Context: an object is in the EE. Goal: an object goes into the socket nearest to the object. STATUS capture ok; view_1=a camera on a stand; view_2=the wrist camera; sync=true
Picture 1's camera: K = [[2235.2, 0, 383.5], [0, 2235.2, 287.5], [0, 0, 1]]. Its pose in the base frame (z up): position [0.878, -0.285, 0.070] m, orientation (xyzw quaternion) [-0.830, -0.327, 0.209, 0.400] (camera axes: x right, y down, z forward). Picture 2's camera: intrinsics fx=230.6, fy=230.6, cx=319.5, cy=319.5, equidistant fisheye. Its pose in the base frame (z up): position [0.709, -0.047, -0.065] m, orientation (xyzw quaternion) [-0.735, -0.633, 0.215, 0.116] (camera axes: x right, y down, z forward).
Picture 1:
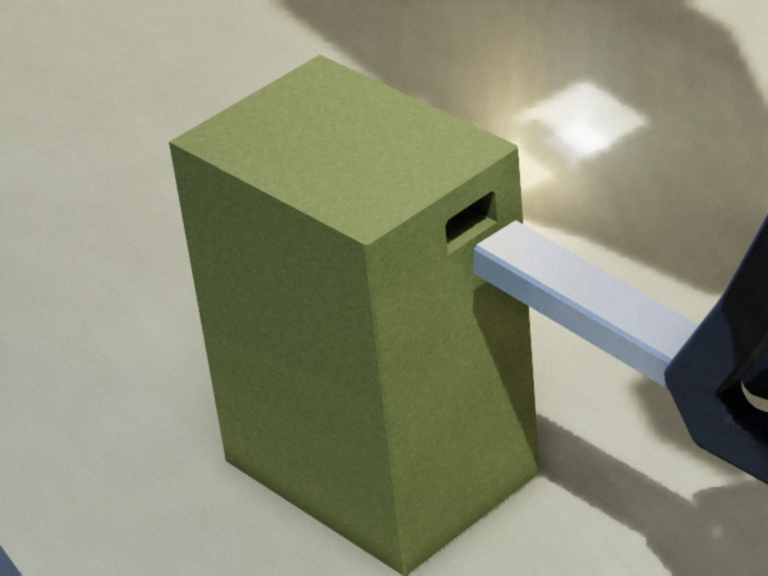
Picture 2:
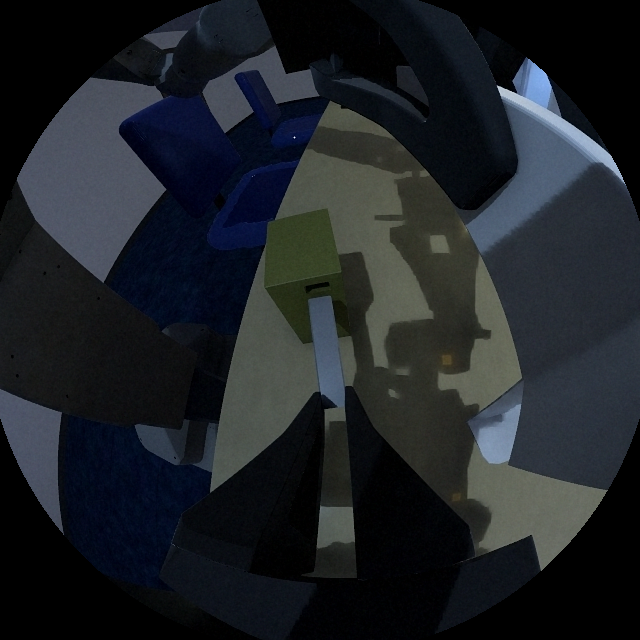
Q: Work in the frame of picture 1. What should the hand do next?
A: Tilt the object's tail end 3° toward the top of the picture and 4° to the near side, pivoting on its leading end. Roll it 3° counterclockwise, as seen from its tail end. Shift the object 2 mm toward the top of the picture and 2 mm to the near side. Then guide it straight in.
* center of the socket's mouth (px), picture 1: (471, 222)
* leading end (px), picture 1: (495, 245)
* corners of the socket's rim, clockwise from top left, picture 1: (444, 221), (494, 189), (497, 222), (447, 255)
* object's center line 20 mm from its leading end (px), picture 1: (580, 294)
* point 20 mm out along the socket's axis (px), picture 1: (554, 263)
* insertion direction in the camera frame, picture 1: [-0.70, -0.38, 0.61]
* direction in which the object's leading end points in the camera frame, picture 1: [-0.71, -0.44, 0.55]
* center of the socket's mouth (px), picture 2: (317, 288)
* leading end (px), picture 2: (319, 300)
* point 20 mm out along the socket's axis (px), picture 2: (321, 323)
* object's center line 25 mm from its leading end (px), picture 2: (326, 347)
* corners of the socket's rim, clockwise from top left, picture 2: (303, 286), (328, 281), (330, 289), (306, 294)
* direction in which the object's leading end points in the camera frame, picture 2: [-0.12, -0.91, 0.39]
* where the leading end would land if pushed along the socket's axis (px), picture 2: (318, 291)
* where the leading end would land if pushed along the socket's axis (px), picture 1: (473, 234)

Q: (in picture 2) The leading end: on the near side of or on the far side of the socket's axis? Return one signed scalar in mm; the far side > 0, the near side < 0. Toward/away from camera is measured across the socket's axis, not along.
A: +3

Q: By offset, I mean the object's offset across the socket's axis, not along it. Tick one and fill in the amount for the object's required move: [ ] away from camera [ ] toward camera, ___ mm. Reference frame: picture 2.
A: Toward camera, 3 mm
